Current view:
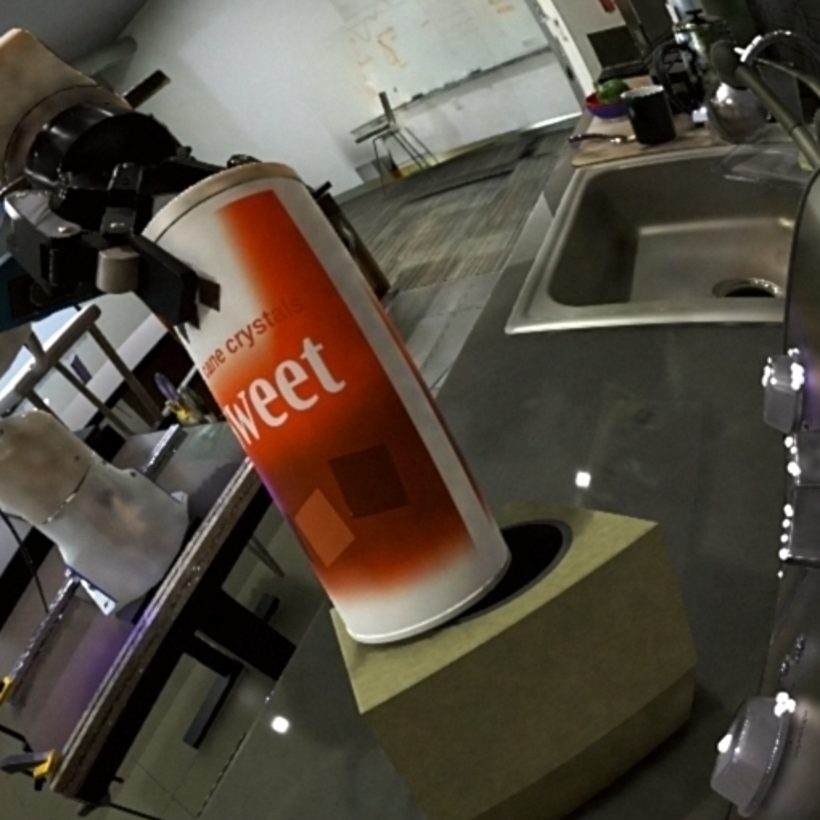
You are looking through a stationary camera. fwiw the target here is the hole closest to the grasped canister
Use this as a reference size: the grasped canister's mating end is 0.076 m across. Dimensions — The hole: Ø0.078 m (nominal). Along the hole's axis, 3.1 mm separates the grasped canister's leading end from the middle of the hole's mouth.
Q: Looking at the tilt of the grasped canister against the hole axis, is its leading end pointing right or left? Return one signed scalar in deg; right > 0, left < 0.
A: -1
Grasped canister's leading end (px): (428, 589)
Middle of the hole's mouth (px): (478, 570)
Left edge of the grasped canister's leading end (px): (349, 628)
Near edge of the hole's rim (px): (500, 601)
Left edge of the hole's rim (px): (398, 612)
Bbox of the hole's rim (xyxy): [397, 523, 563, 625]
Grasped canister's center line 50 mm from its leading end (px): (373, 485)
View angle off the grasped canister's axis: 70 deg
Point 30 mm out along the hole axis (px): (447, 508)
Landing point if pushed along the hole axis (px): (431, 595)
